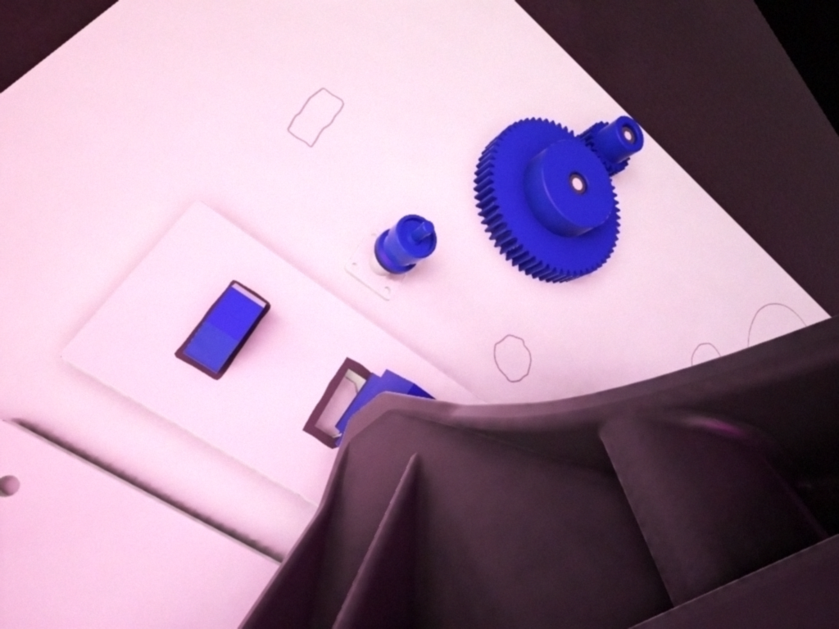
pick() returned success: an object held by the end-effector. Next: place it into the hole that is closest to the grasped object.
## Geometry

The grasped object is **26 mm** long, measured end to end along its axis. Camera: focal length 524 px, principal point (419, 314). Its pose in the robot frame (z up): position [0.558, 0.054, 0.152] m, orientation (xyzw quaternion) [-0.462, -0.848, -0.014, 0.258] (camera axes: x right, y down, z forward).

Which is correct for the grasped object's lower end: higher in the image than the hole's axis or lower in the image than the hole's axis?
Lower
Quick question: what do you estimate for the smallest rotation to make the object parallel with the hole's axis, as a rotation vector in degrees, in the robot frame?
[9, -16, 0]
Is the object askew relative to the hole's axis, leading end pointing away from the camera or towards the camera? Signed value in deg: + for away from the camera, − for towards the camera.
+4
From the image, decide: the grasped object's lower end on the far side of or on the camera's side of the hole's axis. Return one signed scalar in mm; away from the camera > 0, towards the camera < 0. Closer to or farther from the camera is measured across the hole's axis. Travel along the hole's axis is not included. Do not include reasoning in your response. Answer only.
+2.1
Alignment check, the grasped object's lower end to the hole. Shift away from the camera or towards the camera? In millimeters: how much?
2.1 mm towards
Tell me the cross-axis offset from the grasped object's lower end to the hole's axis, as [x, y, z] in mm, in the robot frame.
[0.5, -2.3, 0.0]
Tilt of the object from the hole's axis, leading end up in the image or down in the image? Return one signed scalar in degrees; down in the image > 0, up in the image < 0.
-18
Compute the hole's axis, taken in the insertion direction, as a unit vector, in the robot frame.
[0.00, 0.00, -1.00]
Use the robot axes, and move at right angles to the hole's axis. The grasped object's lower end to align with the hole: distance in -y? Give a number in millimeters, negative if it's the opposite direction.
+2.3
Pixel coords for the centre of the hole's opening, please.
(346, 405)
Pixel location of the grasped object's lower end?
(365, 406)
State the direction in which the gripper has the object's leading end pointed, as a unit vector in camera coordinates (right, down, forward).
[-0.43, -0.10, 0.90]
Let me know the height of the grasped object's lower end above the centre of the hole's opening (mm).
7.8
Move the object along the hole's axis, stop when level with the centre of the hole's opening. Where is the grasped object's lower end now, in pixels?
(354, 408)
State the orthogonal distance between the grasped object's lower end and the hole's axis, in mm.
2.4
